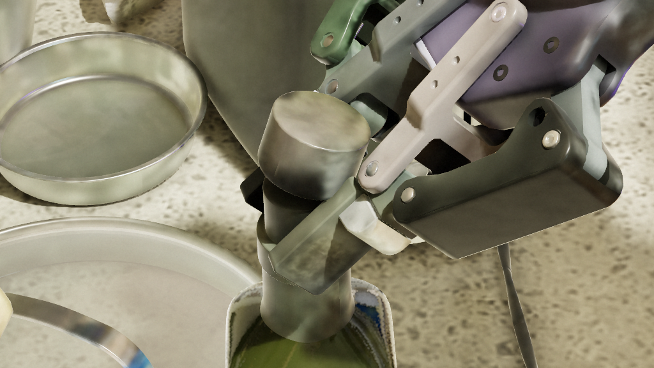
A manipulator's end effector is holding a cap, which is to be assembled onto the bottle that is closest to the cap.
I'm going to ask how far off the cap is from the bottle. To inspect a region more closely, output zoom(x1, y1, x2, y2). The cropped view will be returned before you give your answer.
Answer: zoom(200, 110, 350, 260)
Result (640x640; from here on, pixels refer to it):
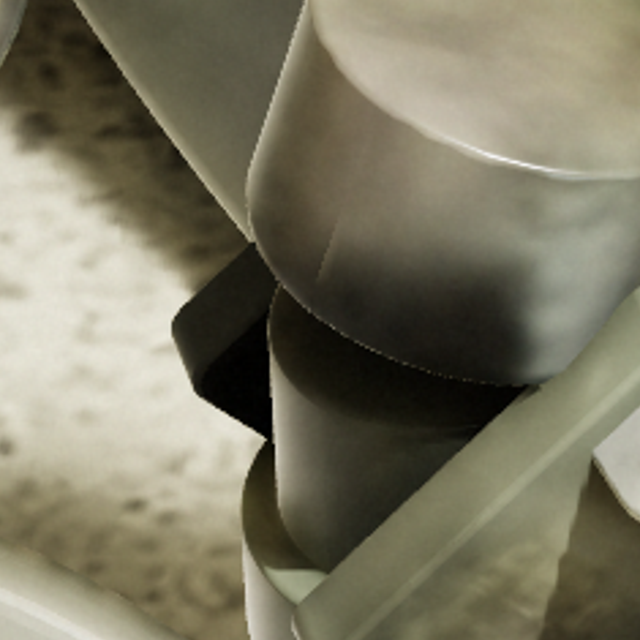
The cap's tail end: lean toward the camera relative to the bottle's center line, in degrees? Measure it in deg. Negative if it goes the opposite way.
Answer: -6
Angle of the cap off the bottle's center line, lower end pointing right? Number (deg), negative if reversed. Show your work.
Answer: Lower end at [446, 258]
10 mm back along its center line: [486, 145]
If it were straight, that would be at [442, 150]
The difference has a component of 44.0 px right
At about 14.39 px/mm, that's 44.0 / 14.39 = 3.1 mm
Its tail end leans asin(3.1 / 10) = 18° that way, so its lower end points left
=> -18
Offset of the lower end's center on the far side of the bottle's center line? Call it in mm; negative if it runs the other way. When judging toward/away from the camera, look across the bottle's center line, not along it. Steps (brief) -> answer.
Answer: Lower end at [446, 258], bottle at [441, 313]
Gap along the axis ≈ 5.7 mm
Pushed straight on, it lands at [448, 318]
Its miss has a component of 5.4 px toward the camera
Scale that way ≈ 9.43 px/mm
Offset = 5.4 / 9.43 = 0.6 mm
=> -0.6
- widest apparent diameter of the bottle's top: 348 px
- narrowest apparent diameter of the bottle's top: 232 px
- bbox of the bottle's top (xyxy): [267, 198, 613, 431]
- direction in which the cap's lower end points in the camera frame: [-0.29, 0.78, 0.55]
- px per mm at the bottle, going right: 14.1
